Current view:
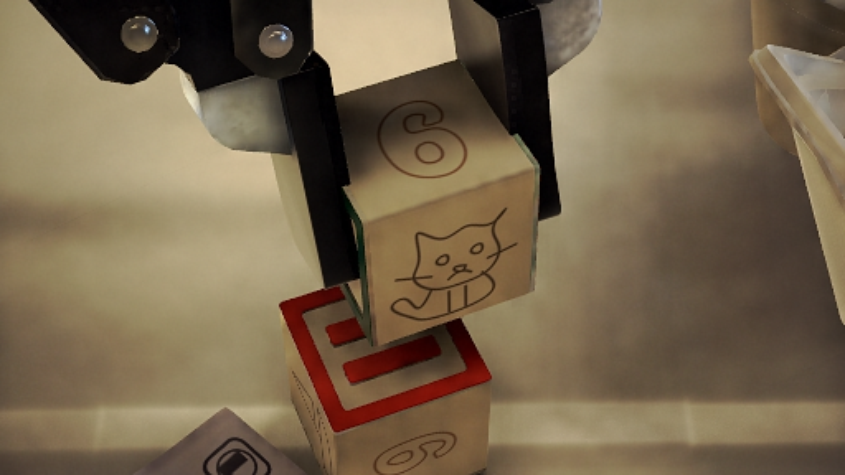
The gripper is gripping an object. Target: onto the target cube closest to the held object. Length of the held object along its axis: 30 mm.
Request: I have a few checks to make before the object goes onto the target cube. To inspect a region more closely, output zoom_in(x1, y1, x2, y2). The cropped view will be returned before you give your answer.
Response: zoom_in(190, 35, 630, 475)
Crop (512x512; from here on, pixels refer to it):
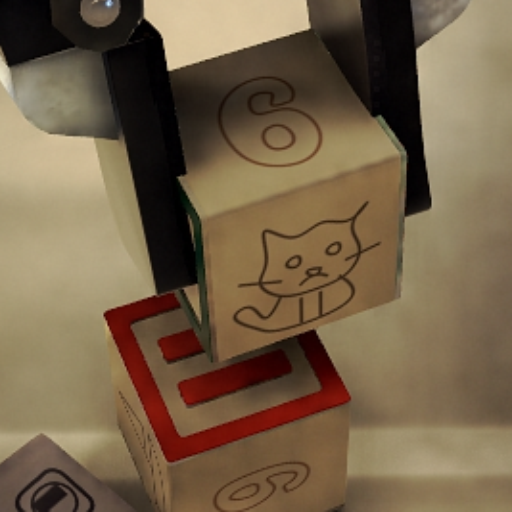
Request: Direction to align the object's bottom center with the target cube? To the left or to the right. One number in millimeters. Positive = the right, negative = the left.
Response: -6.9
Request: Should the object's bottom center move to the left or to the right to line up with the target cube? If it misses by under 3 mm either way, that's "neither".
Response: left
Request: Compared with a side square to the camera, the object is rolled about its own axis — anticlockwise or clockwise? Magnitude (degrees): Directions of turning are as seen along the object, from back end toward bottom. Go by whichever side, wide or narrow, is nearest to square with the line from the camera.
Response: anticlockwise, 21°
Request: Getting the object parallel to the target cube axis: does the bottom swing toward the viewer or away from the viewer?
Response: away
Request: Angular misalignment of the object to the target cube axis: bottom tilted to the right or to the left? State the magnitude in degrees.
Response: right, 1°
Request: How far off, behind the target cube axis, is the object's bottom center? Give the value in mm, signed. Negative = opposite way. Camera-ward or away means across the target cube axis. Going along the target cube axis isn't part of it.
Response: 9.9
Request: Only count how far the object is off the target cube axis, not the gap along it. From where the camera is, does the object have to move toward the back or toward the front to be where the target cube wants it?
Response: front
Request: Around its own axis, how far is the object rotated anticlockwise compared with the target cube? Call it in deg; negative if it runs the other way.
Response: 1
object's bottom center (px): (268, 264)
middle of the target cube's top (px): (224, 354)
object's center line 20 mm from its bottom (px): (264, 168)
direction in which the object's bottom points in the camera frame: [0.03, 0.68, 0.73]
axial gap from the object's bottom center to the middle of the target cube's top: 8.9 mm
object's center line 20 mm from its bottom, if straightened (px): (266, 175)
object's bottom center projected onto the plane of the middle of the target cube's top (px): (268, 300)
